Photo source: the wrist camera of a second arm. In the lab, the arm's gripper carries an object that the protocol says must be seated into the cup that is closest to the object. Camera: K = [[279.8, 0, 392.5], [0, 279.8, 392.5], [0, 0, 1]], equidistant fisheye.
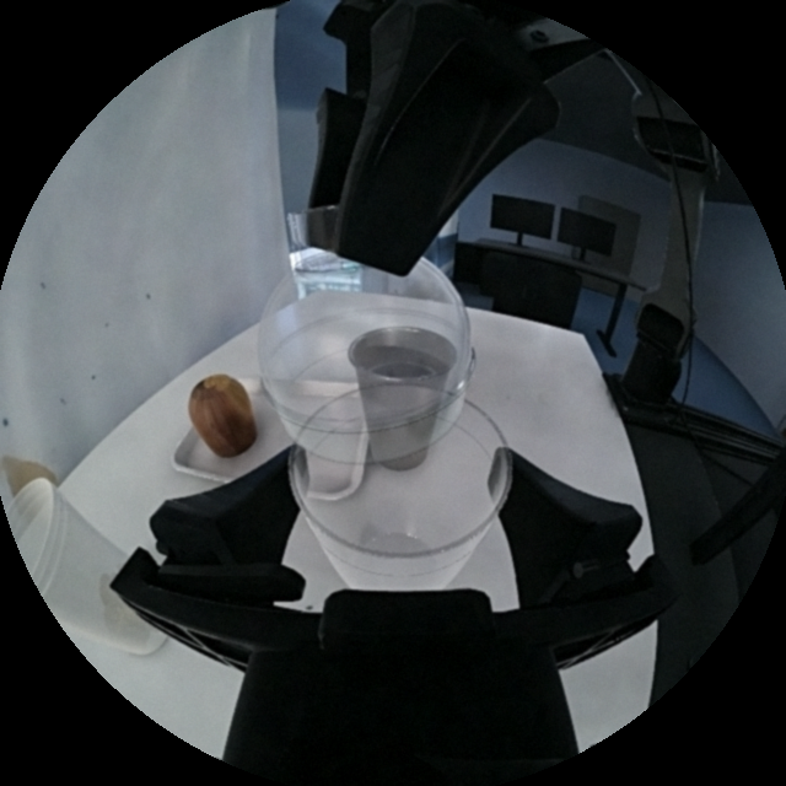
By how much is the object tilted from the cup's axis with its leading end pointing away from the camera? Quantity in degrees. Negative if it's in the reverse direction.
1
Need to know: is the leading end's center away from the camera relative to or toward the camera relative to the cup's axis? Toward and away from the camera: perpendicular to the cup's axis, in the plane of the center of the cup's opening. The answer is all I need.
away
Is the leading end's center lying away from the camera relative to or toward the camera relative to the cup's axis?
away
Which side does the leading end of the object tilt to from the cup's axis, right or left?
right
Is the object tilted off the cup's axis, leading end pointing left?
no
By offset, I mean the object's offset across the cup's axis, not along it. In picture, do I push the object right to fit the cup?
Yes
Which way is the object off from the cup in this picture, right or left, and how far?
Left, 11.8 mm
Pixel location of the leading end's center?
[370, 389]
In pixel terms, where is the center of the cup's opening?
[401, 448]
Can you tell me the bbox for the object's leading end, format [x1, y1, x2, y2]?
[281, 345, 464, 464]
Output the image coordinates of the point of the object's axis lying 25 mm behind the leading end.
[364, 339]
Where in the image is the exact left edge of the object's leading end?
[284, 396]
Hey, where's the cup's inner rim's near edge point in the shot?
[409, 553]
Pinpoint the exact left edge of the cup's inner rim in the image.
[294, 449]
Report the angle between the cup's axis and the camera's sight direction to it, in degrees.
41
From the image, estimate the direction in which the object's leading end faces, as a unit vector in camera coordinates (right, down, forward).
[0.06, 0.78, 0.62]
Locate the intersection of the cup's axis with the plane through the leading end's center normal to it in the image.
[401, 436]
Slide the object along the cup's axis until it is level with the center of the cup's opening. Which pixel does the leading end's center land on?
[371, 401]
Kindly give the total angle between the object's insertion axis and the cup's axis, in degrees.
4
